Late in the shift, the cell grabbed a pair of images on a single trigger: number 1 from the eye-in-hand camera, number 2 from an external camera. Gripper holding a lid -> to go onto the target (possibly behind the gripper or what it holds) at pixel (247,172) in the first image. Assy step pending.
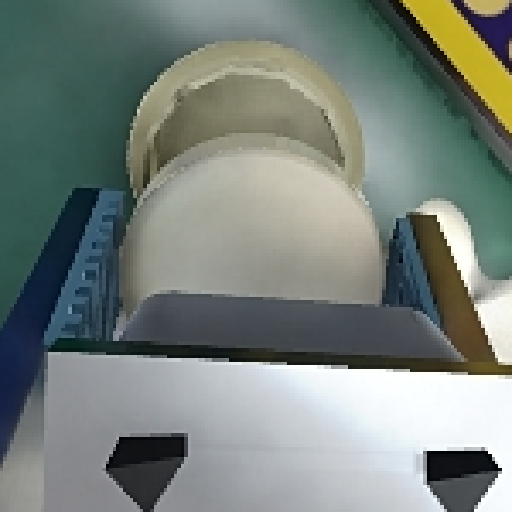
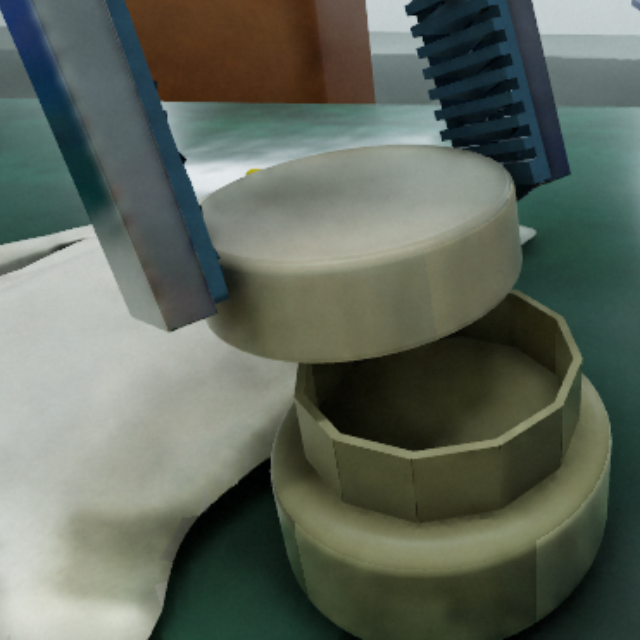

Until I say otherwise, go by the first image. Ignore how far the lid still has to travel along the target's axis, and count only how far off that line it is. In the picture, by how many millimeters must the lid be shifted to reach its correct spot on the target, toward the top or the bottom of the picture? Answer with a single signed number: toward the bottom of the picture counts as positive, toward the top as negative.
-16 mm

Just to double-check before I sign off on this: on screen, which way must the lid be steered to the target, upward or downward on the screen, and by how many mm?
Upward, 16 mm

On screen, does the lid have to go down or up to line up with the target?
Up

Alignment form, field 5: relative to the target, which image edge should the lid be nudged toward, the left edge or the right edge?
Left edge

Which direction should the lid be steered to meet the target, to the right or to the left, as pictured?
It should be steered to the left.

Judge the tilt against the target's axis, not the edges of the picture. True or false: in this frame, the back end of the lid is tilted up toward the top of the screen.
False

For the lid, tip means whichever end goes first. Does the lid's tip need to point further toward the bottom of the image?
Yes
